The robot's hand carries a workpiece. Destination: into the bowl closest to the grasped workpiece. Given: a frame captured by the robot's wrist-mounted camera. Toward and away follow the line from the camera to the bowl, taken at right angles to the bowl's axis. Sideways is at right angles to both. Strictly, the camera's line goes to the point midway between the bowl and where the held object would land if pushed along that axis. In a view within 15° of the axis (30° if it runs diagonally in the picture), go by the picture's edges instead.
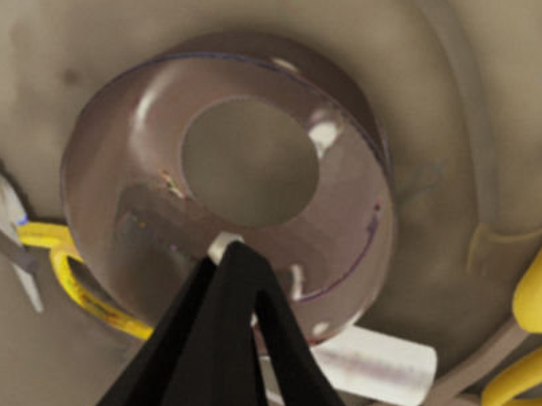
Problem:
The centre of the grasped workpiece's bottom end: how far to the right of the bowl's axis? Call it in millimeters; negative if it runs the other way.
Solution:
6
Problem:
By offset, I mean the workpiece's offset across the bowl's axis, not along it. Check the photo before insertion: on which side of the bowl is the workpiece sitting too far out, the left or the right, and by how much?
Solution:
The right, 6 mm
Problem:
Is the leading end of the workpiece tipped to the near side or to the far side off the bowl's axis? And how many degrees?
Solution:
0 degrees
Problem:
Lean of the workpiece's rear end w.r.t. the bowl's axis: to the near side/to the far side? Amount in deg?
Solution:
0 degrees
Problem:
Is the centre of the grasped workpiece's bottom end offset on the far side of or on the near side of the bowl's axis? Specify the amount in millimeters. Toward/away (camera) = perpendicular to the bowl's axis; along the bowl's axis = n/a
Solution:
0 mm
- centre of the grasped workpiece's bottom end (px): (230, 246)
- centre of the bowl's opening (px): (213, 231)
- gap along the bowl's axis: 3 mm
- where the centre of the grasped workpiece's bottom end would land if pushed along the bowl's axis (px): (232, 241)
